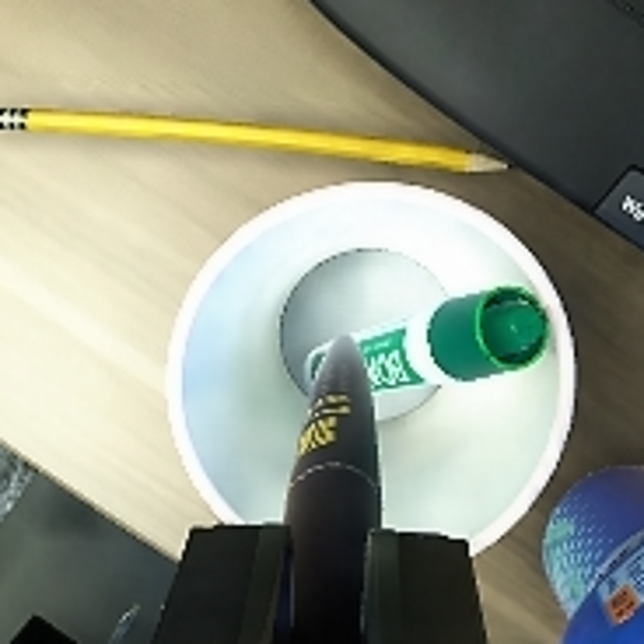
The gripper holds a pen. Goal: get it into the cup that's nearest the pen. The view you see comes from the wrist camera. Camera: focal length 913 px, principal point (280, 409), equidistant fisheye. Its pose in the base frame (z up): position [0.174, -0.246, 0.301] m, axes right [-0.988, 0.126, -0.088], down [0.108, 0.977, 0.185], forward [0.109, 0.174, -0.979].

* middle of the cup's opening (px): (372, 389)
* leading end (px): (344, 348)
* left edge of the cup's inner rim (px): (181, 386)
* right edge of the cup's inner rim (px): (562, 392)
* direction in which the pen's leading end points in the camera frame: [0.08, -0.31, 0.95]
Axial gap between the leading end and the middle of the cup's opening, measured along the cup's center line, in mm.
Hard to tell from nearly end-on: about 15 to 35 mm. A look from the side would settle it.
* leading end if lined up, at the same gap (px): (373, 413)
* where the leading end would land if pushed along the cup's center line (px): (346, 333)
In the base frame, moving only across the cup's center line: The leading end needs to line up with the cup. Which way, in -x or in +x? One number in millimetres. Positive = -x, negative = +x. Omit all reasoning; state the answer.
4.0
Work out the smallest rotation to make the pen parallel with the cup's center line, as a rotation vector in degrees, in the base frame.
[8, -1, 0]
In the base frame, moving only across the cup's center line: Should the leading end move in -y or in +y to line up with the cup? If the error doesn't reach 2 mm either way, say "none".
+y
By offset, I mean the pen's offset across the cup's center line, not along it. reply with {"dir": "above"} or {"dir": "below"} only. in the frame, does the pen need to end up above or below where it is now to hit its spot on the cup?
{"dir": "below"}
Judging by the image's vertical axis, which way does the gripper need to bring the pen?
Down
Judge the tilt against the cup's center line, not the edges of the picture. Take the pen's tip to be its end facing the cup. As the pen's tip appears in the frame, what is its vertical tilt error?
Tip tilted up
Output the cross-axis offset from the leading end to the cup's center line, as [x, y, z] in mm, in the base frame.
[-4.0, 12.7, 0.0]
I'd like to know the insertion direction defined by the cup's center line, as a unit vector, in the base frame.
[0.00, 0.00, -1.00]
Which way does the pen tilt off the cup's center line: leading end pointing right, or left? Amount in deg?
0 degrees
